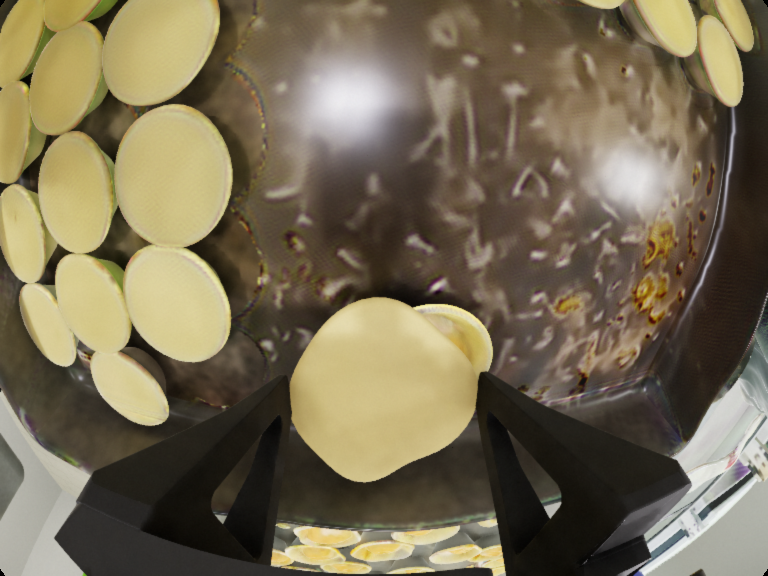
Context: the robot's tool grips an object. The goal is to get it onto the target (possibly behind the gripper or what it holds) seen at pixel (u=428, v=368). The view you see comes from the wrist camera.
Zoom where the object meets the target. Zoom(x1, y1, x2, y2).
zoom(160, 156, 580, 576)
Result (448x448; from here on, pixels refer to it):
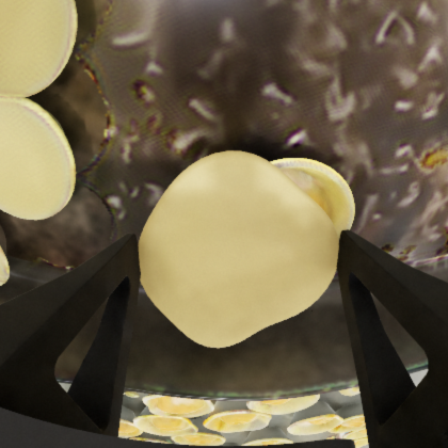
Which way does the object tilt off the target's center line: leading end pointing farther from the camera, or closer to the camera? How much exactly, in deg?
11° farther
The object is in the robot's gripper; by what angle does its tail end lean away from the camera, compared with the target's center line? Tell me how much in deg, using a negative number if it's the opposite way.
-11
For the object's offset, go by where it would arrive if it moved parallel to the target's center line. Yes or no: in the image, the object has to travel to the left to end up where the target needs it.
No
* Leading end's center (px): [239, 249]
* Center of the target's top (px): [286, 226]
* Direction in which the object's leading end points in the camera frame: [-0.01, -0.24, 0.97]
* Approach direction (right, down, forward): [-0.07, -0.42, 0.91]
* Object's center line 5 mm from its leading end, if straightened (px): [240, 259]
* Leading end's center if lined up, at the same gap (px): [291, 245]
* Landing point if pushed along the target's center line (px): [237, 230]
